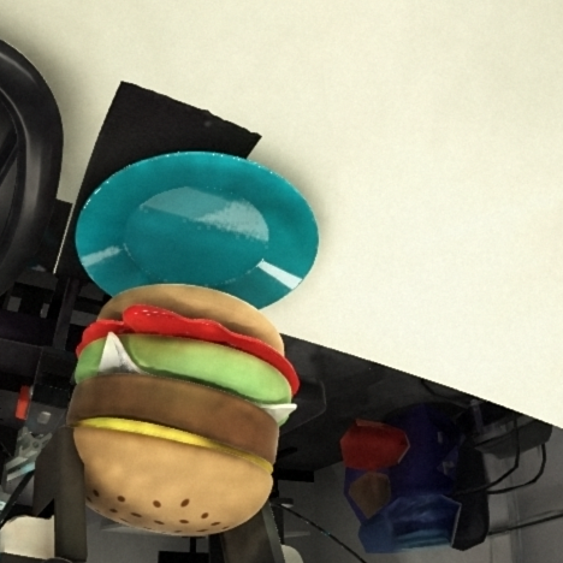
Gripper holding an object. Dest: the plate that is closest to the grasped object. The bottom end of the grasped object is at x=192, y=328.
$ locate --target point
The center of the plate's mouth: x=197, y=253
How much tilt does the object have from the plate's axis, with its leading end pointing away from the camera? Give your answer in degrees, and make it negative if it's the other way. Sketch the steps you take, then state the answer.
If it were straight, the object would be seen about 58° from end-on
It's seen about 64° from end-on
Its tail end leans 64 - 58 = 6° further from the camera, so its leading end points nearer to the camera
Final answer: -6
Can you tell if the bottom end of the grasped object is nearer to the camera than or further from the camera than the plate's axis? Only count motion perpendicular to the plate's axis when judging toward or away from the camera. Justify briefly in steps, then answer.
Leading end at x=192, y=328, plate at x=197, y=253
Gap along the axis ≈ 38.7 mm
Pushed straight in, it lands at x=195, y=247
Its miss has a component of 6.3 px nearer to the camera
Scale that way ≈ 1.65 px/mm
Offset = 6.3 / 1.65 = 3.8 mm
Final answer: nearer
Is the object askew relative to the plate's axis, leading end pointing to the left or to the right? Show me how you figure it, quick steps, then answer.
Leading end at x=192, y=328
50 mm back along its center line: x=163, y=470
If it were straight, that would be at x=187, y=470
The difference has a component of 24.6 px to the left
At about 3.26 px/mm, that's 24.6 / 3.26 = 7.5 mm
Its tail end leans asin(7.5 / 50) = 9° that way, so its leading end points to the right
Final answer: right
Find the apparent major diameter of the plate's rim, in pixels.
228
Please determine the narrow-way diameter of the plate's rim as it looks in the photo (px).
156
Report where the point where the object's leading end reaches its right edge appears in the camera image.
x=276, y=342
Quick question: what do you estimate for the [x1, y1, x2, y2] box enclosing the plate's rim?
[83, 160, 311, 316]
